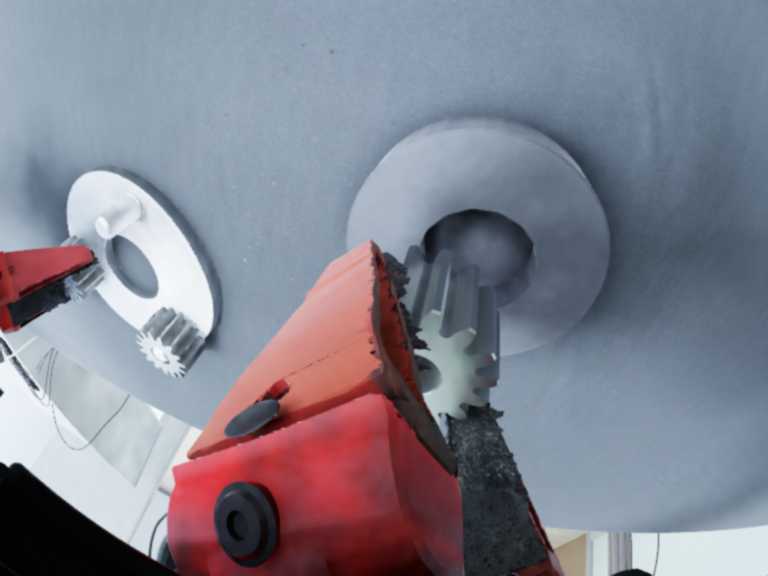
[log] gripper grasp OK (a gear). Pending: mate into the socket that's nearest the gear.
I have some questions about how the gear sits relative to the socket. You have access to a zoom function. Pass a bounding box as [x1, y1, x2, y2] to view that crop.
[270, 140, 650, 520]
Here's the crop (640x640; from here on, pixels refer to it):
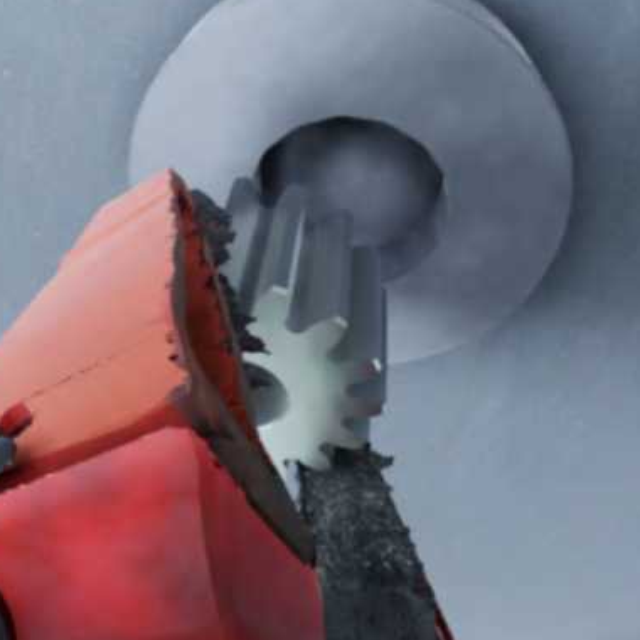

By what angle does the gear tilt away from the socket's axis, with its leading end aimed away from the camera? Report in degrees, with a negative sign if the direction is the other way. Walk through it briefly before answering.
If it were straight, the gear would be seen about 41° from end-on
It's seen about 40° from end-on
Its rear end leans 41 - 40 = 1° closer to the camera, so its leading end points farther from the camera
So: 1

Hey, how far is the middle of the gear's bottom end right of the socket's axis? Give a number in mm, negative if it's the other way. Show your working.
Leading end at (260, 285), socket at (348, 209)
Gap along the axis ≈ 33.7 mm
Pushed straight in, it lands at (285, 182)
Its miss has a component of 66.4 px left
Scale that way ≈ 4.69 px/mm
Offset = 66.4 / 4.69 = 14.2 mm
So: -14.2

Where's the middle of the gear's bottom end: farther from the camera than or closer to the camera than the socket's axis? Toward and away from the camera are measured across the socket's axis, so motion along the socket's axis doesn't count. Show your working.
Leading end at (260, 285), socket at (348, 209)
Gap along the axis ≈ 33.7 mm
Pushed straight in, it lands at (285, 182)
Its miss has a component of 16.6 px closer to the camera
Scale that way ≈ 3.96 px/mm
Offset = 16.6 / 3.96 = 4.2 mm
So: closer

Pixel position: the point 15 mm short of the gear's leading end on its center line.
(246, 346)

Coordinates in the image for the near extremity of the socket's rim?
(364, 117)

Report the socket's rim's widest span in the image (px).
202 px

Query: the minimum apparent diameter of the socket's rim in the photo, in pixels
169 px

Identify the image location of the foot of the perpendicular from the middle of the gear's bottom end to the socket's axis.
(338, 317)
